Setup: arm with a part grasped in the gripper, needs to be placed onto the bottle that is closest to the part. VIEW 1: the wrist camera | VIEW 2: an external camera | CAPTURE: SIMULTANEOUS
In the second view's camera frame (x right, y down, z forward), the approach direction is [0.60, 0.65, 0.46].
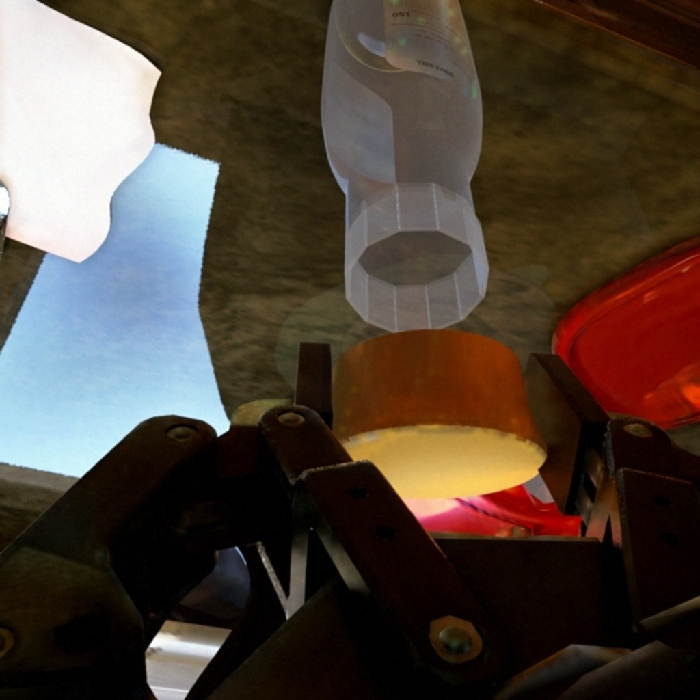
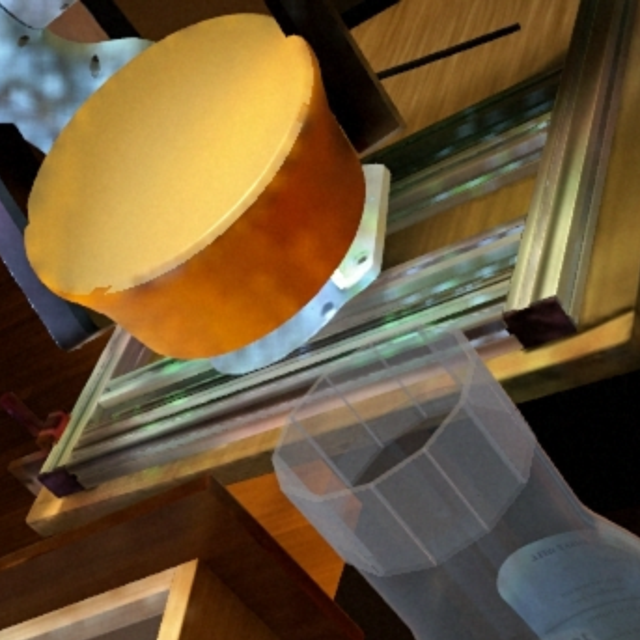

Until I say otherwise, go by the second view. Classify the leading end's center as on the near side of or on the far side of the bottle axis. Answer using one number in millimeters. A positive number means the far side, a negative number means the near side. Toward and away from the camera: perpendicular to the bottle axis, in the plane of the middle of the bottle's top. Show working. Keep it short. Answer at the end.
The second view: leading end at [241, 242], bottle at [370, 407]
The first view: leading end at [425, 374], bottle at [416, 283]
Let g be the gap along the axis, d the offset away from the second view's camera, and s the offset to the right in the second view
s ≈ 0.5 mm
In the second view it looks 33.5 mm out along the axis: 0.86 g + 0.52 d = 33.5
In the first view it looks 22.1 mm out along the axis: 0.67 g - 0.75 d - 0.02 s = 22.1
Solving: g = 36.9 mm, d = 3.5 mm
So: 3.5

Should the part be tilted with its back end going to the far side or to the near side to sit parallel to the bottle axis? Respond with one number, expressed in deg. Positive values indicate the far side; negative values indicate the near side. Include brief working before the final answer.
If it were straight, the part would be seen about 69° from end-on
It's seen about 54° from end-on
Its back end leans 69 - 54 = 15° to the near side, so its leading end points to the far side
So: 15
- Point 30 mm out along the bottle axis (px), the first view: [423, 362]
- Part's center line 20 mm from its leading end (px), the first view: [429, 453]
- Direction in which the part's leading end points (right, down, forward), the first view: [0.01, -0.88, 0.47]
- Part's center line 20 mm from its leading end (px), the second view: [168, 161]
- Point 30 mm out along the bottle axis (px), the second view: [269, 282]
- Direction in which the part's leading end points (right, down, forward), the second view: [0.56, 0.49, 0.67]
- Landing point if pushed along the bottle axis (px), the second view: [365, 398]
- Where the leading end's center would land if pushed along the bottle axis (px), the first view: [417, 273]
